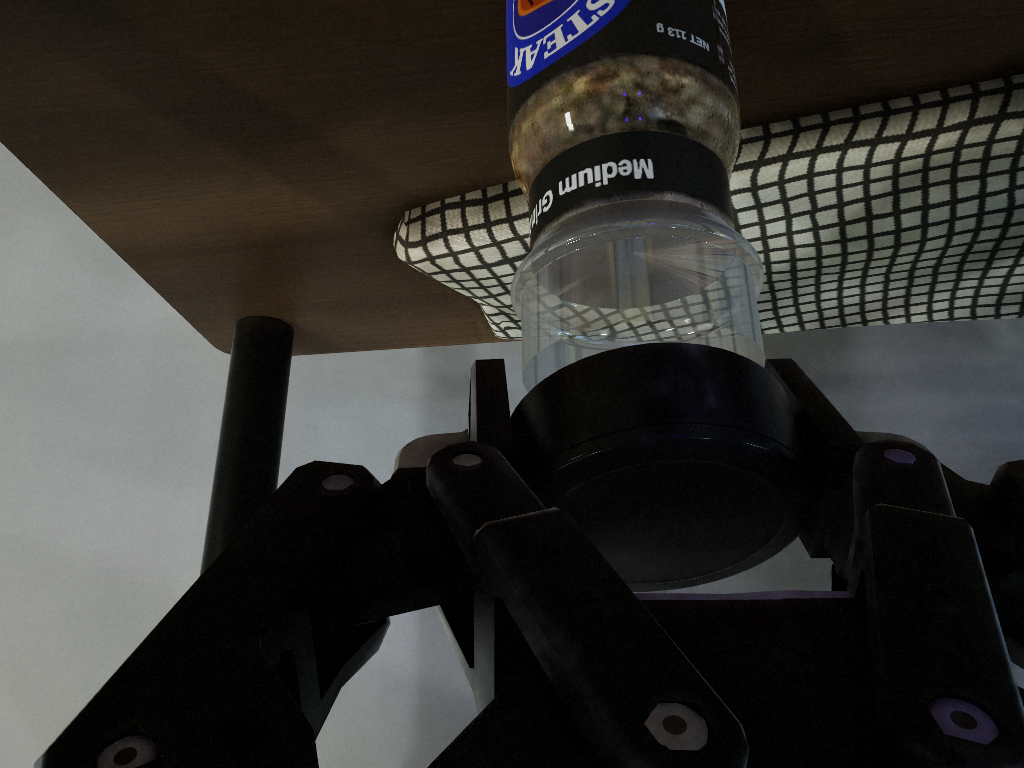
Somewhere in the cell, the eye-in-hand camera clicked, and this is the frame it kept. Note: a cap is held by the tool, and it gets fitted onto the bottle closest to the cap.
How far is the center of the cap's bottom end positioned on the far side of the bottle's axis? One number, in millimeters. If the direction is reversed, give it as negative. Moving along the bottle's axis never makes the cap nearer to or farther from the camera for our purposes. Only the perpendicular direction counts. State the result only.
-6.8

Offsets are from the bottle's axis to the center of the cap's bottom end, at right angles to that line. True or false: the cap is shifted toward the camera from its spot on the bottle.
True

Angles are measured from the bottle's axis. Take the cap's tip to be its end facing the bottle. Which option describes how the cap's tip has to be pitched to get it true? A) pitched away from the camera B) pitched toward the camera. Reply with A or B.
B

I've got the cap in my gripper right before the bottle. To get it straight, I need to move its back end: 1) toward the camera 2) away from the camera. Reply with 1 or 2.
2

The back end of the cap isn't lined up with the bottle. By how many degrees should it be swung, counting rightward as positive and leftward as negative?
-4°

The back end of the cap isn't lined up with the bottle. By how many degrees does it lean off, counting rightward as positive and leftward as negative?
+4°
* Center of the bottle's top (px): [635, 300]
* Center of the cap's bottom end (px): [645, 435]
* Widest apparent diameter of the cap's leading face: 286 px
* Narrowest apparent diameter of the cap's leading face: 164 px
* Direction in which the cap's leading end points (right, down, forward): [-0.03, -0.77, 0.64]
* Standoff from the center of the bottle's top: 32.3 mm
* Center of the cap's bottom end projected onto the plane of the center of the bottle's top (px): [633, 283]
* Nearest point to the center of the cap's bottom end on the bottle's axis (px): [647, 447]
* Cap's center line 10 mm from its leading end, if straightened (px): [649, 488]
